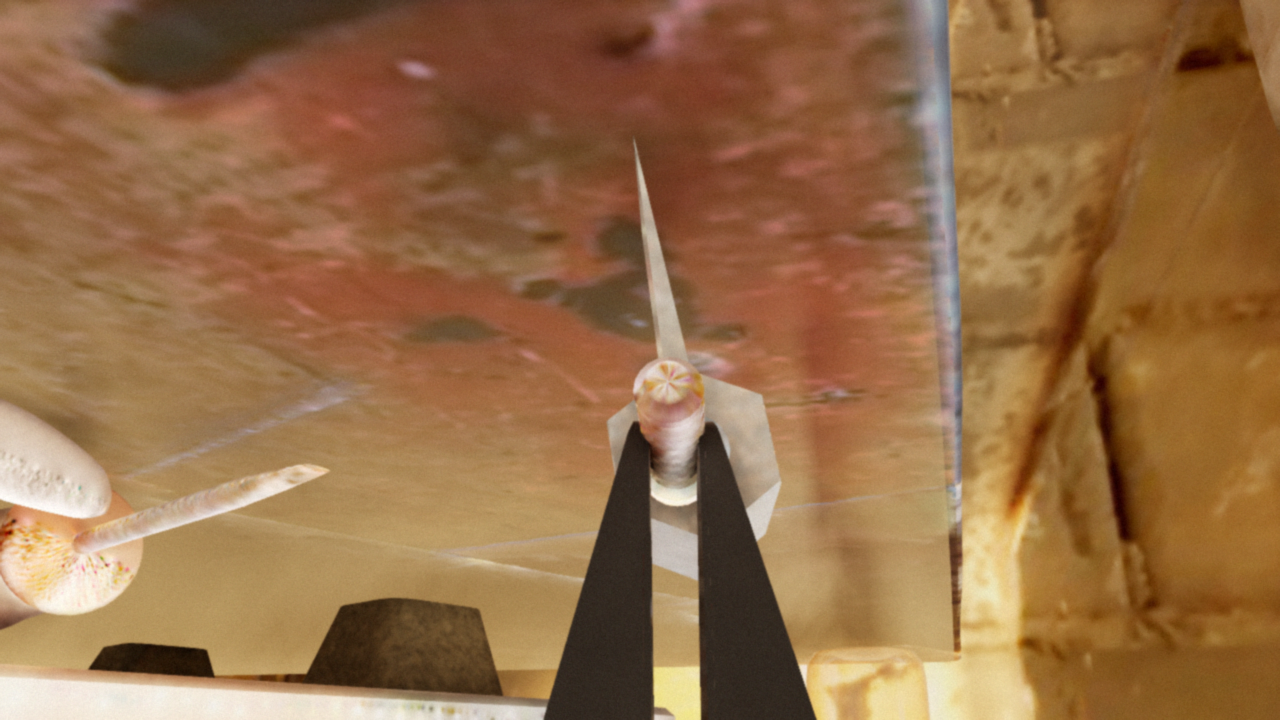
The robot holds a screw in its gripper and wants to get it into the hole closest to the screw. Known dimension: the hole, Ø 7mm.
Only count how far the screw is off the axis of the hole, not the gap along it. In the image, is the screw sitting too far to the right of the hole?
No
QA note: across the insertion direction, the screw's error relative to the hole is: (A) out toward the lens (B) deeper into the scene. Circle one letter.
A
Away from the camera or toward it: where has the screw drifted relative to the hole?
Toward it
